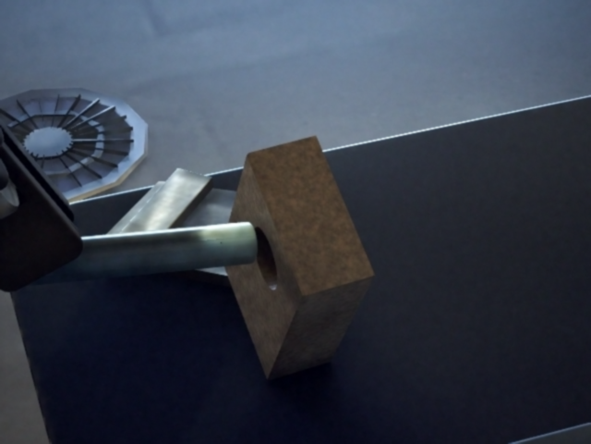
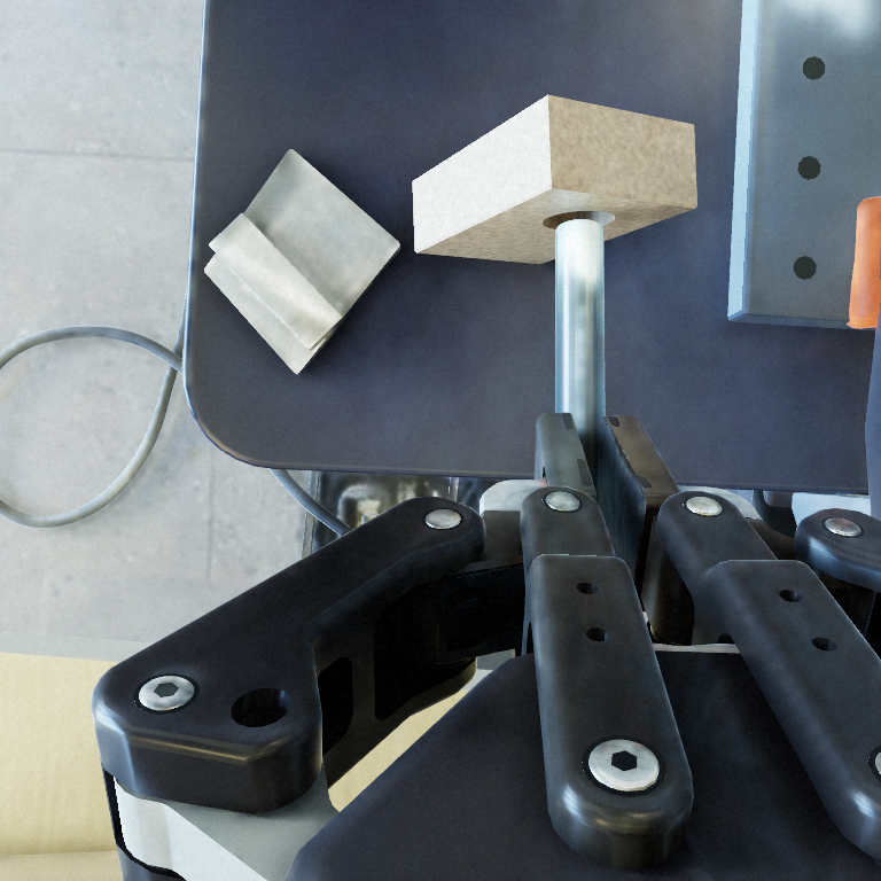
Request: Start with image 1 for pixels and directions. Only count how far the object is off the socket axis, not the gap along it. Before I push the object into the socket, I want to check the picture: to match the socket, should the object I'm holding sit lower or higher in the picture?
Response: lower
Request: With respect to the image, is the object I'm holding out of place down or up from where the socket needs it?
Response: up
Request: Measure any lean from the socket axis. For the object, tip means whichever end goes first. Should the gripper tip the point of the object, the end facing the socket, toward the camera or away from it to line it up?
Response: Toward the camera
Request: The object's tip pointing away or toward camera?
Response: away
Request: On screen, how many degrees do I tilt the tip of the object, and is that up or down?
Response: 10°, up
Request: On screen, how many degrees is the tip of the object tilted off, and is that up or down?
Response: 10°, down
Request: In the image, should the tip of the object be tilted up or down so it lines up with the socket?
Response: up
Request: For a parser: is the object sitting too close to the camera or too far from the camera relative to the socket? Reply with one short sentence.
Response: It is too close to the camera.
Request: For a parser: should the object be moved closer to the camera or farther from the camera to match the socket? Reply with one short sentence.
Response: It should be moved farther from the camera.
